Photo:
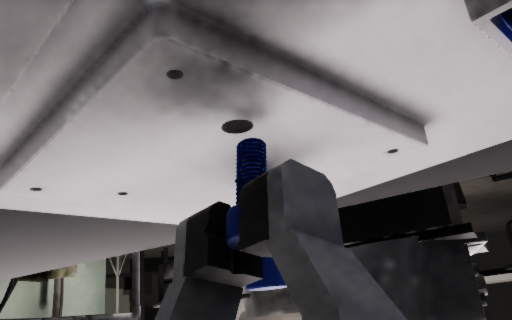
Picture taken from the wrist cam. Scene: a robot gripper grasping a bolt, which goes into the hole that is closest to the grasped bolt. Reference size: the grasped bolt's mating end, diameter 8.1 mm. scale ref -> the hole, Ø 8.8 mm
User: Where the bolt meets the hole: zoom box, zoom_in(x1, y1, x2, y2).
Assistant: zoom_in(200, 100, 300, 200)
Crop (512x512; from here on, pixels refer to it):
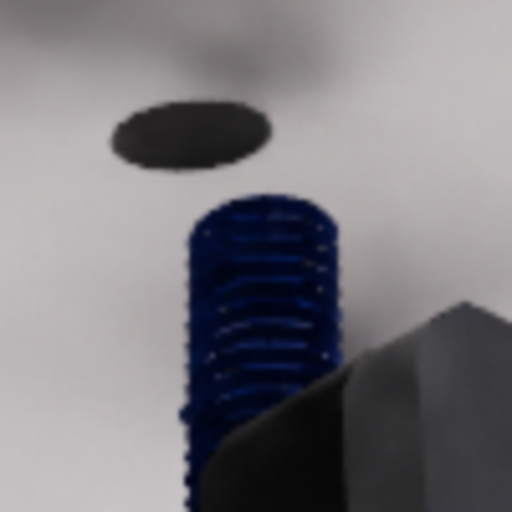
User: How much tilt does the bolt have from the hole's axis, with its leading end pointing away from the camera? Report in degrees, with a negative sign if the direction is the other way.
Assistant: 11
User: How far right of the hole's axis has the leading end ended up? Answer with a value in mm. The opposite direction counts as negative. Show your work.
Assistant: Leading end at (263,232), hole at (191,138)
Gap along the axis ≈ 6.7 mm
Pushed straight in, it lands at (251,118)
Its miss has a component of 61.5 px right
Scale that way ≈ 18.17 px/mm
Offset = 61.5 / 18.17 = 3.4 mm
Answer: 3.4
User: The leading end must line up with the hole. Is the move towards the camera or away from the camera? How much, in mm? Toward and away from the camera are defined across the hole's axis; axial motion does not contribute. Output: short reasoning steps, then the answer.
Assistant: Leading end at (263,232), hole at (191,138)
Gap along the axis ≈ 6.7 mm
Pushed straight in, it lands at (251,118)
Its miss has a component of 13.9 px towards the camera
Scale that way ≈ 7.82 px/mm
Offset = 13.9 / 7.82 = 1.8 mm
Answer: 1.8 mm away
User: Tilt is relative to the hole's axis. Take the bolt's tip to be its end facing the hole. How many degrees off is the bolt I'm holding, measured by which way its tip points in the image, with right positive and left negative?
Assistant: 5°
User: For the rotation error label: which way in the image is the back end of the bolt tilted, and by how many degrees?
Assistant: Left, 5°
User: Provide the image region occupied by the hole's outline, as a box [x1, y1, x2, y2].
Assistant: [111, 102, 272, 172]
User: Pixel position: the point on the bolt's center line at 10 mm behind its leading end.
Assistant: (264,394)
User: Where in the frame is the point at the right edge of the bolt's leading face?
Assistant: (338,229)
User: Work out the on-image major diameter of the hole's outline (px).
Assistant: 161
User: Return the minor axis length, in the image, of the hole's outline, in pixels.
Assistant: 69
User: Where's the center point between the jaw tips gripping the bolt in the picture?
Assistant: (256,484)
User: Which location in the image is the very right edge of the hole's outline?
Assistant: (272,130)
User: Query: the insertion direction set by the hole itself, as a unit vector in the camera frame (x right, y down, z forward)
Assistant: [-0.10, -0.93, 0.35]
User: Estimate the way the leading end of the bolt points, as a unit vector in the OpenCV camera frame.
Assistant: [-0.01, -0.85, 0.52]
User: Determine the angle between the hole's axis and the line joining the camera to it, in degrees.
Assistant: 65
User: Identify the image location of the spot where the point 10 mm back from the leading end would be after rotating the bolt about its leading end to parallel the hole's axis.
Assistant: (281,408)
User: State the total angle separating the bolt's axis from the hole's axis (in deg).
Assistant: 12
